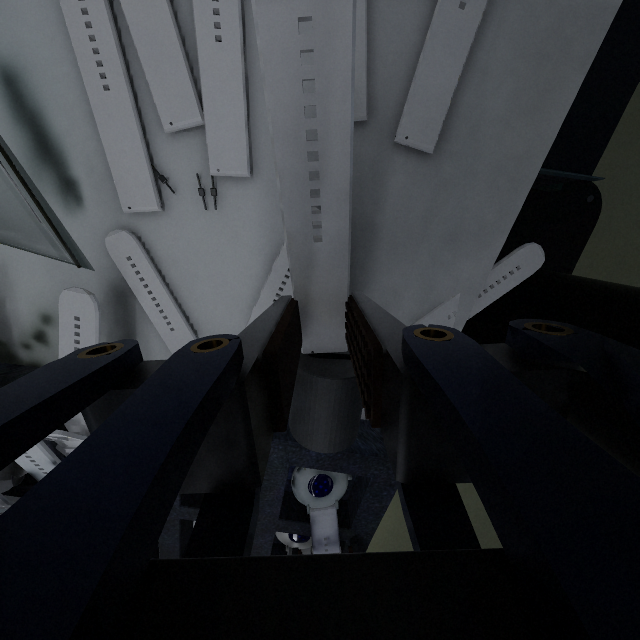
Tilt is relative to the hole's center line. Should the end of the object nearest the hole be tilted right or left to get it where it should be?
left
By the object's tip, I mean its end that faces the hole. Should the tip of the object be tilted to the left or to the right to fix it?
The tip should be tilted to the left.
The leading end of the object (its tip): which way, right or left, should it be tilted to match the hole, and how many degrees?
Left, 6°
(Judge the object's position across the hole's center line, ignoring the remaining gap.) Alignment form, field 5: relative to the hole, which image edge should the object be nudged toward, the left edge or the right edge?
Right edge
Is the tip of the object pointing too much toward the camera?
No
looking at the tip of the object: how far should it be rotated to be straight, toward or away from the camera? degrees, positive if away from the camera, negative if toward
-20°
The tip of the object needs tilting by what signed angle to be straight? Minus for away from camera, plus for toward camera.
+20°
